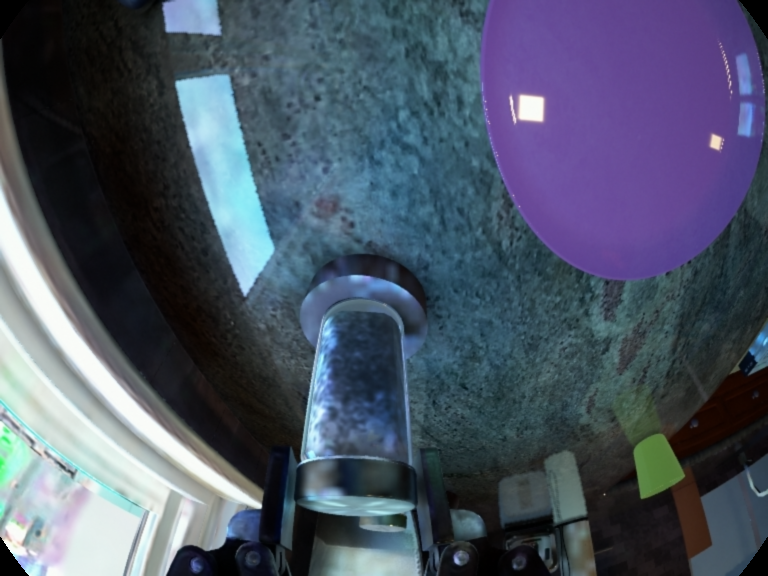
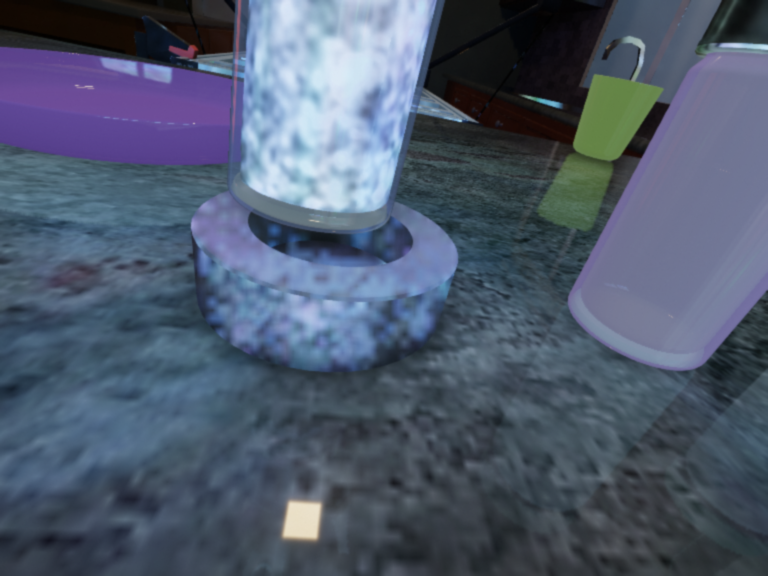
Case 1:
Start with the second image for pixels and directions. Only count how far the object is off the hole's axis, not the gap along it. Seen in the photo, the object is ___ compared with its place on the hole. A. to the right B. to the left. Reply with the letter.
B
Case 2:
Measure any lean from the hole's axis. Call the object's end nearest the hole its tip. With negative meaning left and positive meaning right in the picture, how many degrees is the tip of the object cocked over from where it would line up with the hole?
-3.0°
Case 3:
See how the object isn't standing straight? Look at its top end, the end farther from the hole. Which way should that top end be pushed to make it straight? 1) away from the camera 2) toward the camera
2
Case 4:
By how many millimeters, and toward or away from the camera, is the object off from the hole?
1.7 mm away from the camera.
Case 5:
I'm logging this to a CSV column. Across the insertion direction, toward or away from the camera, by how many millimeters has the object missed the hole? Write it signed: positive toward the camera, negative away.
-1.7
